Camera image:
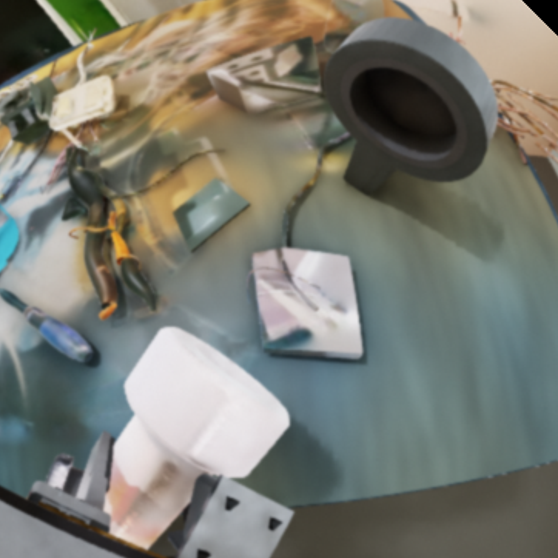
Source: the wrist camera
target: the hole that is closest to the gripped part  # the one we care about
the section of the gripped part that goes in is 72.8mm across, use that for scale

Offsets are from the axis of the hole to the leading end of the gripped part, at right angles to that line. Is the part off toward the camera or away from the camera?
toward the camera
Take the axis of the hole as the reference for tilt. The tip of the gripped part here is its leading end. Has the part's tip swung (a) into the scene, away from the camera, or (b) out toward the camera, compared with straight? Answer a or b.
b
